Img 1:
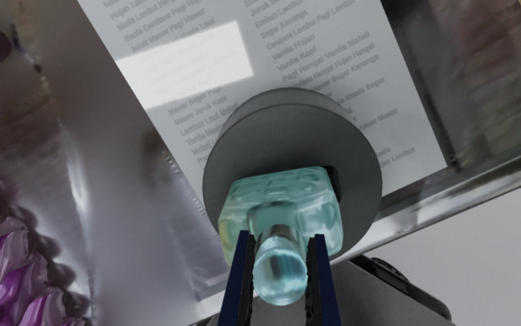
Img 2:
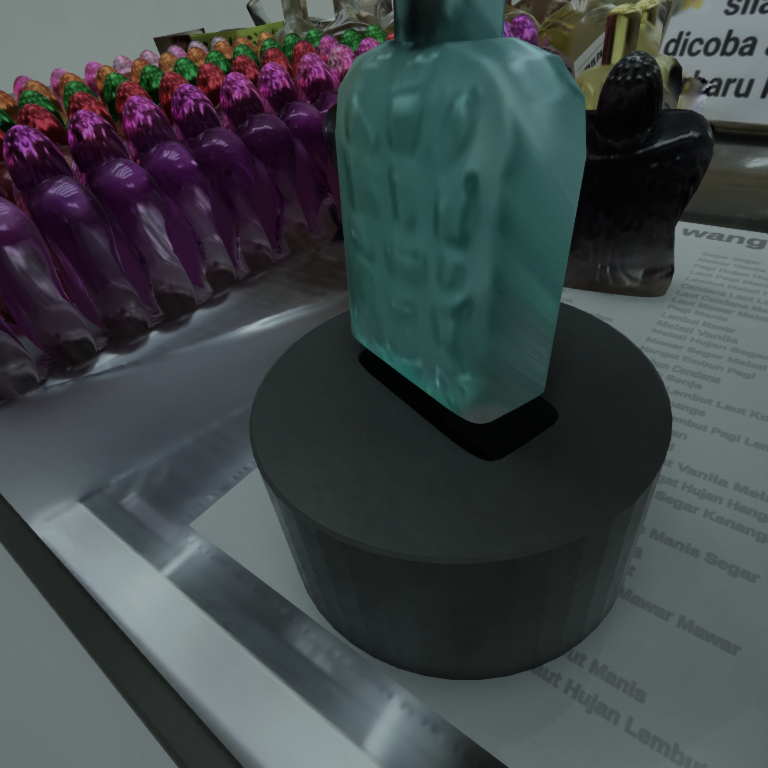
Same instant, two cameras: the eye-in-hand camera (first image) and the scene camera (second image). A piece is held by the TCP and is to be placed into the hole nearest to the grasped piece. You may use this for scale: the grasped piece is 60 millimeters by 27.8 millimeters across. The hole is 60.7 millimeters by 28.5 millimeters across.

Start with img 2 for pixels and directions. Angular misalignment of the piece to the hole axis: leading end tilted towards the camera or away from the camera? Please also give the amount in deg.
Towards, 3.2°
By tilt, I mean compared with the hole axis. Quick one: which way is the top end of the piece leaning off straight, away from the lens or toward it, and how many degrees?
Away from the lens, 3.2°
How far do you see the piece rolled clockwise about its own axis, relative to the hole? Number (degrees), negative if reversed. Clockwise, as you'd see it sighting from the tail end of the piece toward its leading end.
-0.3
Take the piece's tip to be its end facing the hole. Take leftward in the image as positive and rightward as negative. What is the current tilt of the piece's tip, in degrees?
4.0°
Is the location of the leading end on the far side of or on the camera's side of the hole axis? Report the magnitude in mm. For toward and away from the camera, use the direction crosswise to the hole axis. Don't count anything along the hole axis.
Far side, 6.3 mm
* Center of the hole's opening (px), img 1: x=291, y=192
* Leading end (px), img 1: x=281, y=192
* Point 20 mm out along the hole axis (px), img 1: x=292, y=205
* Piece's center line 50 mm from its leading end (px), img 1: x=280, y=223
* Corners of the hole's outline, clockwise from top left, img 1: x=239, y=179, x=337, y=163, x=342, y=205, x=248, y=219
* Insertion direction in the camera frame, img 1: [0.03, -0.33, 0.94]
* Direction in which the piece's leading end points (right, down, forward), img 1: [0.05, -0.25, 0.97]
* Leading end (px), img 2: x=439, y=361
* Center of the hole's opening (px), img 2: x=448, y=382
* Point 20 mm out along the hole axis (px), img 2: x=445, y=322
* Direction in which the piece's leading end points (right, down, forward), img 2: [0.04, 0.81, 0.58]
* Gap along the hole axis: 2.9 mm
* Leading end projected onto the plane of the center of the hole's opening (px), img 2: x=439, y=369
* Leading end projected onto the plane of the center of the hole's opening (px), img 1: x=281, y=190
